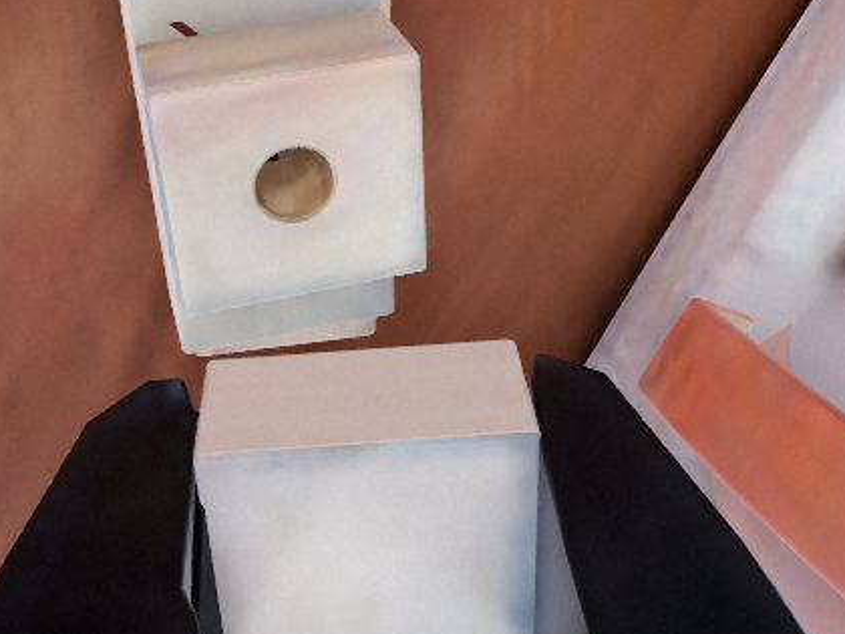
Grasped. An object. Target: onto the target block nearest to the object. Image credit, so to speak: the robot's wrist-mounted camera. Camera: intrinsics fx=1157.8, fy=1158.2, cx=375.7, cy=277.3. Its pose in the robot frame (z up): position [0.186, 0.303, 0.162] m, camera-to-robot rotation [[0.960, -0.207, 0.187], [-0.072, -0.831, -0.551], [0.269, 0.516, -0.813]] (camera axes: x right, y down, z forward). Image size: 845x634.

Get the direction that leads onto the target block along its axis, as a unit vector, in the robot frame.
[0.00, 0.00, -1.00]
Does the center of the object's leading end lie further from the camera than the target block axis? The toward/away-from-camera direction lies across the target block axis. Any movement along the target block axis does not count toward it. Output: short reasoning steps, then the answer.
Leading end at (368, 464), target block at (299, 190)
Gap along the axis ≈ 27.1 mm
Pushed straight on, it lands at (311, 322)
Its miss has a component of 125.8 px further from the camera
Scale that way ≈ 7.0 px/mm
Offset = 125.8 / 7.0 = 18.0 mm
=> yes
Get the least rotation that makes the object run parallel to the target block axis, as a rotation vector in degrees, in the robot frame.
[4, 13, 0]
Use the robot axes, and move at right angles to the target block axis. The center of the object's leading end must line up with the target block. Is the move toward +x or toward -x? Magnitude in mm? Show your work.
Move to the right ≈ 5.0 mm, along [0.97, 0.24, 0.00]
Move further from the camera ≈ -18.0 mm, along [0.24, -0.97, 0.00]
x: 5.0 × 0.97 + -18.0 × 0.24 = 0.5 mm
=> 0.5 mm +x
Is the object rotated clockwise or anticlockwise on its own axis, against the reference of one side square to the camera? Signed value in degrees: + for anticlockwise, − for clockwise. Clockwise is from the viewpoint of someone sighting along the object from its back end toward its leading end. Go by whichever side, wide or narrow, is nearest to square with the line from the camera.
0
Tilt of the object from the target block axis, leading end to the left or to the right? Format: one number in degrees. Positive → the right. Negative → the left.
11
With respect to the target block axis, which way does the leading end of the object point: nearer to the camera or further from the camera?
further
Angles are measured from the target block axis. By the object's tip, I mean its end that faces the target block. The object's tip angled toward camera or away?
away
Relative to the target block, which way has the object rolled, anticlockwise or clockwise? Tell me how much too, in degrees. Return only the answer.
1° clockwise
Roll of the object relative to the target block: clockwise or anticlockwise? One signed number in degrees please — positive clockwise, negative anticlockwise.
1
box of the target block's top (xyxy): [146, 52, 428, 319]
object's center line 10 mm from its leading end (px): (373, 529)
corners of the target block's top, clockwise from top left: (146, 96), (421, 52), (428, 271), (185, 319)
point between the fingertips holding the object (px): (369, 471)
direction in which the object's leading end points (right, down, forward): [-0.05, -0.50, 0.87]
